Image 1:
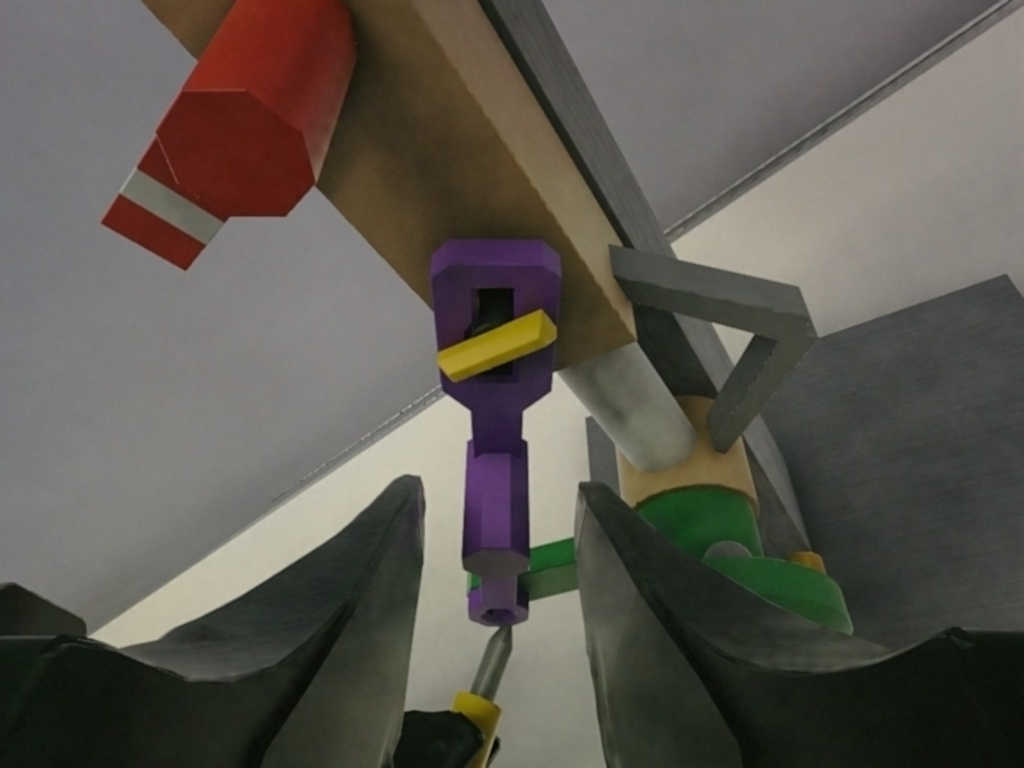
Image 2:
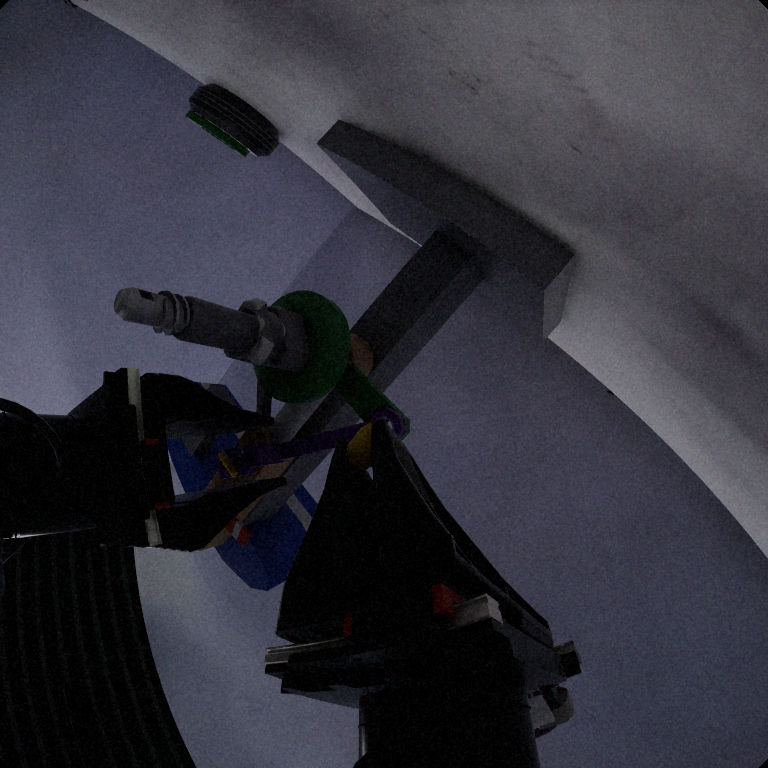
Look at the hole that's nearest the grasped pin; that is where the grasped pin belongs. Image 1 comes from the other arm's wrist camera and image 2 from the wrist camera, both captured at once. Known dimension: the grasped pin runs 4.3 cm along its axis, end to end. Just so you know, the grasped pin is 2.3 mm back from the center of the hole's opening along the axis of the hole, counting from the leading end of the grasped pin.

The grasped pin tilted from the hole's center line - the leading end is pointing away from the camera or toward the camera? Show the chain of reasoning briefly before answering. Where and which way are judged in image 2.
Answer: Leading end at [383, 421]
30 mm back along its center line: [369, 442]
If it were straight, that would be at [355, 421]
The difference has a component of 10.9 px toward the camera
At about 2.02 px/mm, that's 10.9 / 2.02 = 5.4 mm
Its tail end leans asin(5.4 / 30) = 10° that way, so its leading end points away from the camera
Final answer: away

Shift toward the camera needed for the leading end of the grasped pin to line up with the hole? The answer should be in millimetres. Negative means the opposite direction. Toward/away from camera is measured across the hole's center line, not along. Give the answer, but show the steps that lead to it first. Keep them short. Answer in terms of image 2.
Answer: Image 2: leading end at [383, 421], hole at [384, 426]
Image 1: leading end at [507, 624], hole at [498, 615]
Let g be the gap along the axis, d the offset away from image 2's camera, and s the offset downward in image 2
s ≈ -3.0 mm
In image 2 it looks 0.3 mm out along the axis: 0.4 g + 0.92 d + 0.02 s = 0.3
In image 1 it looks 2.5 mm out along the axis: 0.93 g - 0.36 d - 0.08 s = 2.5
Solving: g = 2.2 mm, d = -0.6 mm
Final answer: -0.6

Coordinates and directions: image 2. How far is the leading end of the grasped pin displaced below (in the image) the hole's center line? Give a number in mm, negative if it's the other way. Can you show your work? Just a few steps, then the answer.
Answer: Leading end at [383, 421], hole at [384, 426]
Gap along the axis ≈ 2.3 mm
Pushed straight in, it lands at [385, 421]
Its miss has a component of 5.7 px up in the image
Scale that way ≈ 1.92 px/mm
Offset = 5.7 / 1.92 = 3.0 mm
Final answer: -3.0

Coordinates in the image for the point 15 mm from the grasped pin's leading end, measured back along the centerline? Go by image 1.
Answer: [489, 675]

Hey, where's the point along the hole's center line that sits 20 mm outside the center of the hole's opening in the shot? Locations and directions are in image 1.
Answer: [498, 686]

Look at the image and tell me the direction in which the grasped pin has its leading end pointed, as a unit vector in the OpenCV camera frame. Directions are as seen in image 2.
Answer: [0.20, -0.23, 0.95]

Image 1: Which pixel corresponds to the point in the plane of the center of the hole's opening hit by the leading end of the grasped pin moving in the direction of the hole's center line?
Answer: [507, 617]

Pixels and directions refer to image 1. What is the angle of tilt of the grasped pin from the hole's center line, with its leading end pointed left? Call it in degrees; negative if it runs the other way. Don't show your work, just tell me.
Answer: -21

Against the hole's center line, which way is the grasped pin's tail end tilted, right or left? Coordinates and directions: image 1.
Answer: left

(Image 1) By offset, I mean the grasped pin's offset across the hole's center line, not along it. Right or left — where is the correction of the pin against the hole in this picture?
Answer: Left

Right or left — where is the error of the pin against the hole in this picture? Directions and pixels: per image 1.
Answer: Right
